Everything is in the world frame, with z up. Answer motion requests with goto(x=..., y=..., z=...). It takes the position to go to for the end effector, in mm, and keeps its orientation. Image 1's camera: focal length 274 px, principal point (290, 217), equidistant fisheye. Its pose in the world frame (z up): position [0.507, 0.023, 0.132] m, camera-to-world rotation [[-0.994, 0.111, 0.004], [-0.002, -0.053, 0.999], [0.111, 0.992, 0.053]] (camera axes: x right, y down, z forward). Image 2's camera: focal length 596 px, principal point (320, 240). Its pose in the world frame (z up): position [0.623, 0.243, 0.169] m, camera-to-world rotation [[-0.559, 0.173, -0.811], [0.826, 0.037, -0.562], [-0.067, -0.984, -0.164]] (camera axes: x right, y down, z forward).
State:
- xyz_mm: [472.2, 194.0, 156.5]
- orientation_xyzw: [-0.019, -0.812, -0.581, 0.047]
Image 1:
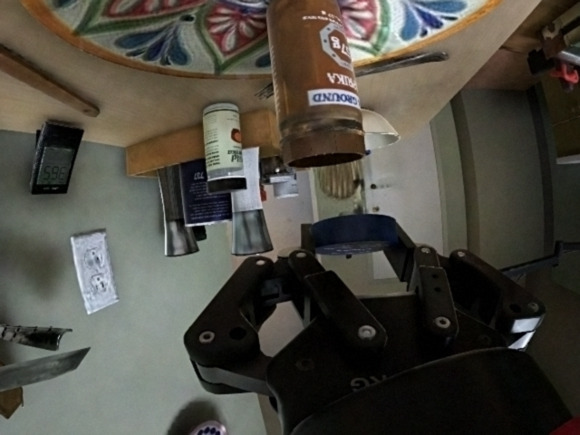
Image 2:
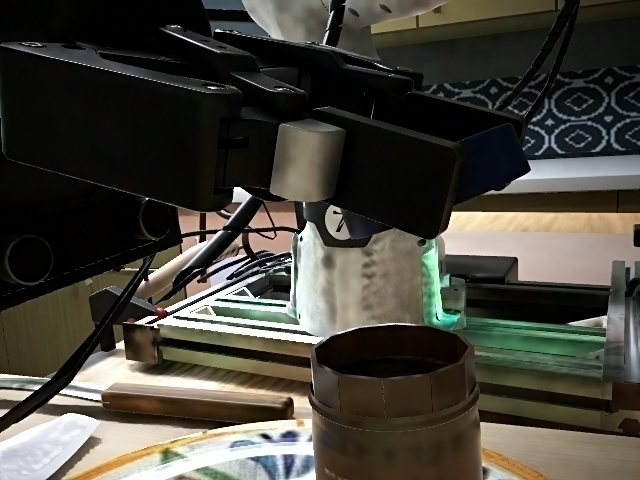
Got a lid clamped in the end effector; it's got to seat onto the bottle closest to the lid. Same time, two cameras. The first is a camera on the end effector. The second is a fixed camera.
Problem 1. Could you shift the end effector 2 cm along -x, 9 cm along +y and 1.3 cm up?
goto(x=452.2, y=284.0, z=169.5)
